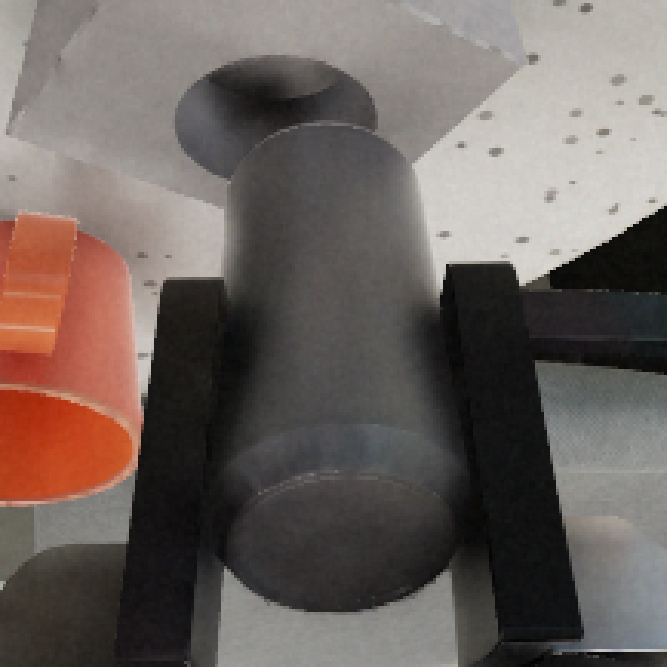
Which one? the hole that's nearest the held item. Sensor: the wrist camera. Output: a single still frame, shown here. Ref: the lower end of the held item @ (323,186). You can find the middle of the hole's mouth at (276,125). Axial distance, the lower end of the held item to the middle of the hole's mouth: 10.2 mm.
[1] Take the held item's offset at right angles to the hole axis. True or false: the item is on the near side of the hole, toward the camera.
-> False

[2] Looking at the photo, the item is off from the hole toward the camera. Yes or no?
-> No

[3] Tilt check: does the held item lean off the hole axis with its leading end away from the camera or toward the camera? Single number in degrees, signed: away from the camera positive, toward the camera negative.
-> +14

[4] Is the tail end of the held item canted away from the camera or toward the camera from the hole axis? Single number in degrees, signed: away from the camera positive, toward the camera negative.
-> -14

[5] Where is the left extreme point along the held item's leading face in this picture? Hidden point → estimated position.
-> (237,189)

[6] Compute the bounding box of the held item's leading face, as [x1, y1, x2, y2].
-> [236, 116, 407, 251]

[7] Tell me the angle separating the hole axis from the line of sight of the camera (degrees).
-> 50

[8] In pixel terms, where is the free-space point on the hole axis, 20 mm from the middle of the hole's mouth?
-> (277,239)

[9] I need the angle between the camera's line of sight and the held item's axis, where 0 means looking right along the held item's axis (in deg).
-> 39

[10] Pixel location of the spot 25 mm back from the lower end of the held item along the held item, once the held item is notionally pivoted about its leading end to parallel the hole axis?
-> (331,347)

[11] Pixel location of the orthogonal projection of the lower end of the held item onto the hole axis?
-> (277,180)

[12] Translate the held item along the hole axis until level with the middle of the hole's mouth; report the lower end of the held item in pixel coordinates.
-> (320,132)
